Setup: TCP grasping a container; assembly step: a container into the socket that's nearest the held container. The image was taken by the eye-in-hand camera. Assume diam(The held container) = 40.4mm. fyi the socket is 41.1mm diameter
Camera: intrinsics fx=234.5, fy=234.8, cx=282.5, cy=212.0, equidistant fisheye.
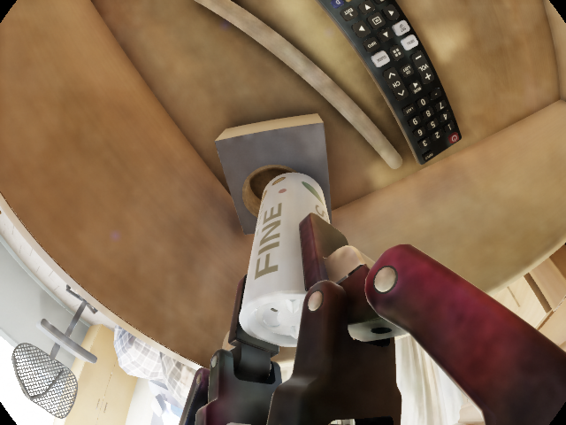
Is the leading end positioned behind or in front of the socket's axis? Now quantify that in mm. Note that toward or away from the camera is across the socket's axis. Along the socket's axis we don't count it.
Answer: behind, 1.0 mm
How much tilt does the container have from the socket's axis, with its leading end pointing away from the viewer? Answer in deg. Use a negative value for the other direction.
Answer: 1
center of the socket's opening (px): [275, 195]
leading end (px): [292, 199]
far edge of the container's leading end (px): [291, 223]
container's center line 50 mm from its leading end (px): [293, 250]
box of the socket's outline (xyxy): [245, 167, 306, 220]
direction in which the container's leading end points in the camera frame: [0.03, -0.55, 0.84]
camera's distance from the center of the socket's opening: 15.7 cm
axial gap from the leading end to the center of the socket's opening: 2.3 mm
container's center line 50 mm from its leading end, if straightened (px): [294, 252]
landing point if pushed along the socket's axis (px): [292, 197]
